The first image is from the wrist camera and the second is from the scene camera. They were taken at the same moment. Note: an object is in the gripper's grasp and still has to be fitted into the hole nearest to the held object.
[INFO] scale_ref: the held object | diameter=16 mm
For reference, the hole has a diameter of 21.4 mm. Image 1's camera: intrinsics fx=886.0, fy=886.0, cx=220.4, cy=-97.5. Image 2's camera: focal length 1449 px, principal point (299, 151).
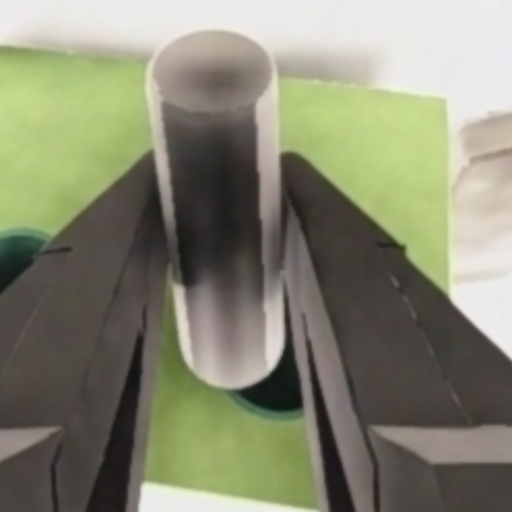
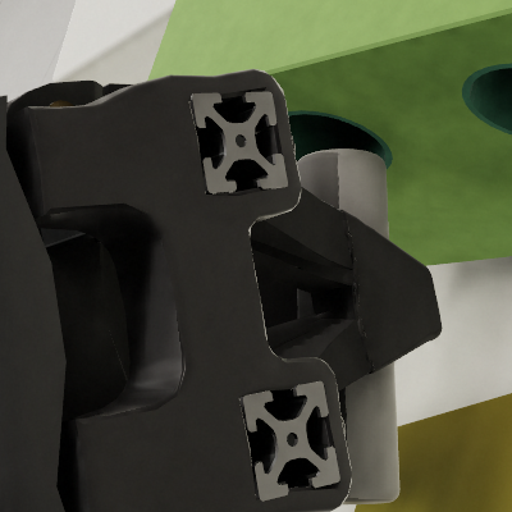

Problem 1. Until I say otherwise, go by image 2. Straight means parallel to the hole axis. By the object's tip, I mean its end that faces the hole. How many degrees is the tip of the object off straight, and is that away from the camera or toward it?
9°, toward the camera
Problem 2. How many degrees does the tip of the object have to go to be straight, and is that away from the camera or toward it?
9°, away from the camera
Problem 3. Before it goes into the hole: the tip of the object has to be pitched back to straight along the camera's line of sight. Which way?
Away from the lens
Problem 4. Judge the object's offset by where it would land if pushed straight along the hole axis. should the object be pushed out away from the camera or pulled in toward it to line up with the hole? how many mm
pushed out away from the camera, 7.5 mm
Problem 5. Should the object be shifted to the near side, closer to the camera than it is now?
No
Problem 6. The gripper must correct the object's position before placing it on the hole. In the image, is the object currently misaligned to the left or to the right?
To the right
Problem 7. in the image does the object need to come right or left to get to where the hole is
left
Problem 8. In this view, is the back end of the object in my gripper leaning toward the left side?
No
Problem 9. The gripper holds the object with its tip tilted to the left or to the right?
The tip is tilted to the left.
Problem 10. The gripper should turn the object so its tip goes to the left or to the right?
So the tip goes to the right.
